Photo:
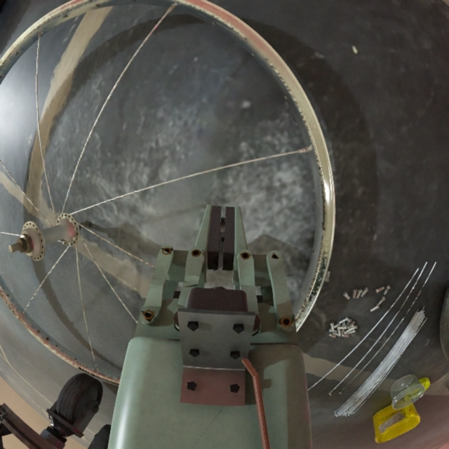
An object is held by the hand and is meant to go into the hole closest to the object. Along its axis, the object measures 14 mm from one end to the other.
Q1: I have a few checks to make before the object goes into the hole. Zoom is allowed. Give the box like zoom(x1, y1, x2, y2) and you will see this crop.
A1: zoom(170, 180, 270, 280)
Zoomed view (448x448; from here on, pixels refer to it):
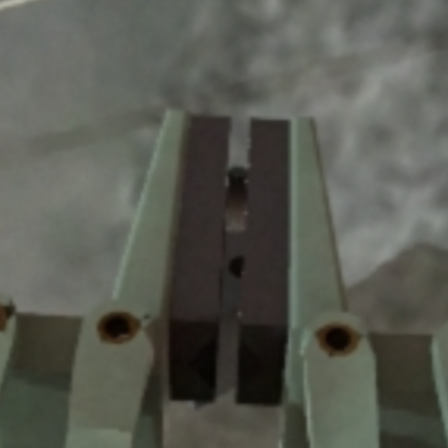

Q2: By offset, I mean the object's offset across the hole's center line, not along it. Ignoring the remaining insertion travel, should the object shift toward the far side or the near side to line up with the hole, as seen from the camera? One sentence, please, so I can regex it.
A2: It should shift toward the far side.

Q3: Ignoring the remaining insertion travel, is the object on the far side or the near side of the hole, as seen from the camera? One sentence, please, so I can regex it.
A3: It is on the near side.

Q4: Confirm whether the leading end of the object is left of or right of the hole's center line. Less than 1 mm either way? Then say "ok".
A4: left

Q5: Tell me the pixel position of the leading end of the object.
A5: (234, 223)

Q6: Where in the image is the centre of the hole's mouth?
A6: (244, 267)

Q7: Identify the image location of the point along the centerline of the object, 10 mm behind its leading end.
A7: (237, 185)

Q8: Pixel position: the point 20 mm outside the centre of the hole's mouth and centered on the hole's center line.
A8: (251, 196)

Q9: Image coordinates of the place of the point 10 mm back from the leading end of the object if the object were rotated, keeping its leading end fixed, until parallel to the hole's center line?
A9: (238, 185)

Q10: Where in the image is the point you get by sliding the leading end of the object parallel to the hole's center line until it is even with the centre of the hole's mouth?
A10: (229, 279)
